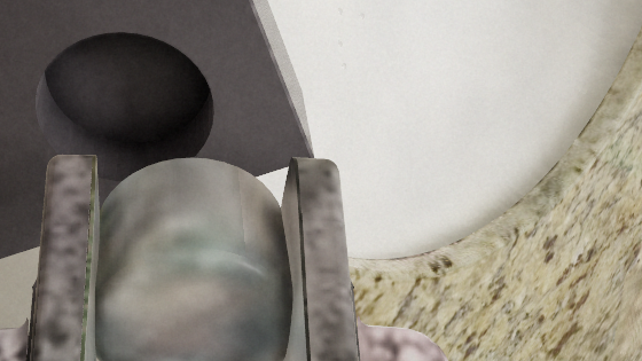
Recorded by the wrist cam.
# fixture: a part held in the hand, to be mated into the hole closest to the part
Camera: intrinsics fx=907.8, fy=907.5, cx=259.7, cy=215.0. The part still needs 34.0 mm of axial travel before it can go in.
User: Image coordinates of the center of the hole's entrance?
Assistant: (125, 111)

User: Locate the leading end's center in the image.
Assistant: (191, 237)

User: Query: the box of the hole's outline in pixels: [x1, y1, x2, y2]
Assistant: [36, 32, 213, 181]

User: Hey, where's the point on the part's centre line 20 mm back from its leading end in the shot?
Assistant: (193, 323)

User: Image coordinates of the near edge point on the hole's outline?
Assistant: (126, 32)

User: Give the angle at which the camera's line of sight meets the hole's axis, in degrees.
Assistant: 33 deg

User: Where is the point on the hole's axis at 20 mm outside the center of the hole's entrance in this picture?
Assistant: (119, 175)

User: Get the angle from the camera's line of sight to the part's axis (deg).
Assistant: 38 deg

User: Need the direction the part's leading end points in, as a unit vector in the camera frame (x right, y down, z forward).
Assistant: [-0.07, -0.60, 0.80]

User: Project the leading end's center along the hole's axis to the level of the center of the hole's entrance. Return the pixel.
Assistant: (190, 120)

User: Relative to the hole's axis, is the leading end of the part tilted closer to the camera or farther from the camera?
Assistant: Farther

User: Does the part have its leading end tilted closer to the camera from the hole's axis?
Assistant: No

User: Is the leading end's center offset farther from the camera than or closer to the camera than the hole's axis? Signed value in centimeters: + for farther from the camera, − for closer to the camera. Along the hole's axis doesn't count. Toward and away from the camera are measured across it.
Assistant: +0.12

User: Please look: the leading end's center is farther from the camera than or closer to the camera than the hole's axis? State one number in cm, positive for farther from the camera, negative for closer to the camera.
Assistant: +0.12
